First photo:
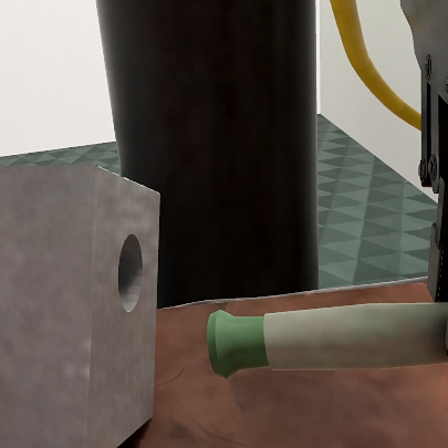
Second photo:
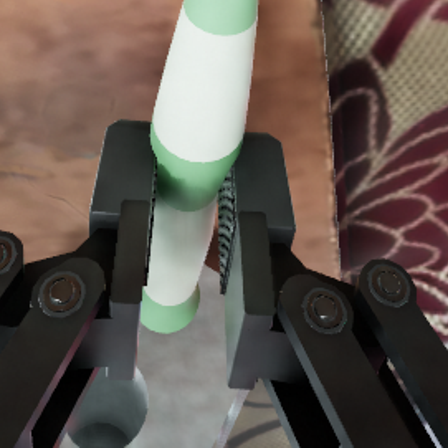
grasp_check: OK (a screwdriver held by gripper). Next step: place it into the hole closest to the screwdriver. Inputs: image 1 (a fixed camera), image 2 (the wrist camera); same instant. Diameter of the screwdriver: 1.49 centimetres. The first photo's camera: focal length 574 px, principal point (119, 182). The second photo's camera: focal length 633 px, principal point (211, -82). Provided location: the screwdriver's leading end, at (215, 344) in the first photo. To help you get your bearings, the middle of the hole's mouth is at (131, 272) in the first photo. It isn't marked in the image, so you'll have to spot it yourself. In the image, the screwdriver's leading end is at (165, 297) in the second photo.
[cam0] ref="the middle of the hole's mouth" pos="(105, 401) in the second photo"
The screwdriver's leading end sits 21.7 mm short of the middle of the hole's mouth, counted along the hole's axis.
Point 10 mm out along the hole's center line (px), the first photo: (170, 274)
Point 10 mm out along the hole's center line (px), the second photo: (108, 379)
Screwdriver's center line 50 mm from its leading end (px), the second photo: (187, 180)
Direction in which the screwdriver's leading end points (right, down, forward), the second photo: [-0.12, 0.77, 0.62]
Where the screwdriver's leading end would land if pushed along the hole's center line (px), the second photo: (155, 349)
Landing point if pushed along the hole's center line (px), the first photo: (124, 335)
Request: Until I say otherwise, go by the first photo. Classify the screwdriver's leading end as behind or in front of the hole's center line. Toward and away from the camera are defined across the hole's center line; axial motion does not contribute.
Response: In front
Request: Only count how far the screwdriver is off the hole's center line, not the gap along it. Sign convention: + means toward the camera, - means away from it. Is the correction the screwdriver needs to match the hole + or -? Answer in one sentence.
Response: The correction is -.
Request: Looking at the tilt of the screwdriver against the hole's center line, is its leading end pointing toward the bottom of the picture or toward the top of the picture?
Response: Down
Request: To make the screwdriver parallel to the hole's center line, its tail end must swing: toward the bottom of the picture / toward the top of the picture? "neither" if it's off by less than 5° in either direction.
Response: Down
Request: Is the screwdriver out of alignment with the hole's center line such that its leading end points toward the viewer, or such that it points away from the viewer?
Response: Away
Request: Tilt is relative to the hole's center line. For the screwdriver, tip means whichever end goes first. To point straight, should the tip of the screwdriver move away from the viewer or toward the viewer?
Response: toward
